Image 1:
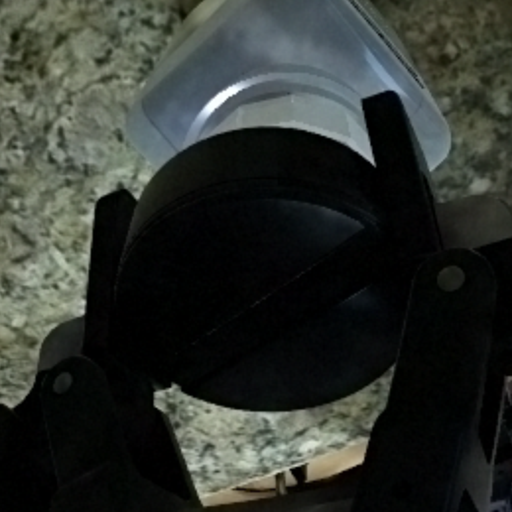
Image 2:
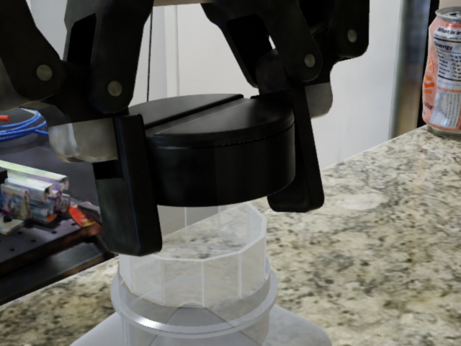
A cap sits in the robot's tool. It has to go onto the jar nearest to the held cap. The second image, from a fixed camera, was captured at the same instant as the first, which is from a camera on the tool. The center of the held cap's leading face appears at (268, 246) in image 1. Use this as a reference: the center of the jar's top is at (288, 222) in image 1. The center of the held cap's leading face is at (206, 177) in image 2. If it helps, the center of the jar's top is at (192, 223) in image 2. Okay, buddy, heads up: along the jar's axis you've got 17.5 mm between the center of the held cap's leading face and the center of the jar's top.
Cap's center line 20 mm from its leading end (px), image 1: (267, 320)
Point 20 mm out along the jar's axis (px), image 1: (288, 274)
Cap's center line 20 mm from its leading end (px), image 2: (202, 112)
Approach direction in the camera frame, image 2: [0.00, 0.92, 0.40]
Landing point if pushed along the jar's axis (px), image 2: (207, 229)
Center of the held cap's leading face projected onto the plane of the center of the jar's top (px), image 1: (271, 202)
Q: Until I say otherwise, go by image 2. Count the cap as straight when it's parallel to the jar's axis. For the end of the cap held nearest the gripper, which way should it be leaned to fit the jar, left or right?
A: right
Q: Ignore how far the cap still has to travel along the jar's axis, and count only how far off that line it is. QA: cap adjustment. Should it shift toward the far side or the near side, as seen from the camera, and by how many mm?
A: Far side, 4.1 mm
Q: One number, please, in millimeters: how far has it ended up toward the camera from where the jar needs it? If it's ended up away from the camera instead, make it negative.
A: +4.1 mm
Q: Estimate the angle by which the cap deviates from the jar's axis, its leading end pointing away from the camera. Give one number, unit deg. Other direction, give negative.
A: -6
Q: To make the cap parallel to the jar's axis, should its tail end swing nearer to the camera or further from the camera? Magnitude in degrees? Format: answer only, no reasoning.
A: Nearer, 6 deg
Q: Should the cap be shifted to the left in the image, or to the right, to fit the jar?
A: It should be shifted to the left.
